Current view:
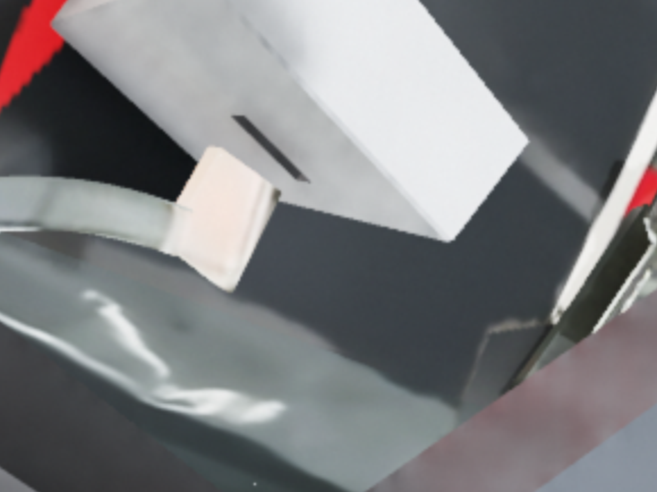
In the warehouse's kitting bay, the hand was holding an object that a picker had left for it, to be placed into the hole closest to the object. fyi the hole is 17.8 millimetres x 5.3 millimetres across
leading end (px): x=254, y=169
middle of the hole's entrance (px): x=271, y=149
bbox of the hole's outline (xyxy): [229, 114, 312, 183]
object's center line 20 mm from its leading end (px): x=180, y=264
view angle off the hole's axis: 74°
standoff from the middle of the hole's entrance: 5.0 mm
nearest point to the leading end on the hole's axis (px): x=253, y=173
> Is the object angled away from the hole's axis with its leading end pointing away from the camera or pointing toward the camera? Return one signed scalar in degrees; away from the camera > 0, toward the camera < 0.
0
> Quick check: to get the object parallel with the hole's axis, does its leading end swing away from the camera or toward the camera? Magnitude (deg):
0°
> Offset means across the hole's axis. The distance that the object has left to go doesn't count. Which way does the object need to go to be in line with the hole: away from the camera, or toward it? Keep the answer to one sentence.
It needs to go away from the camera.
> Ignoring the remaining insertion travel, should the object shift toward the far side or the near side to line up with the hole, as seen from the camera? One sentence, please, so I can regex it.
It should shift toward the far side.
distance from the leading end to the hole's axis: 2.3 mm
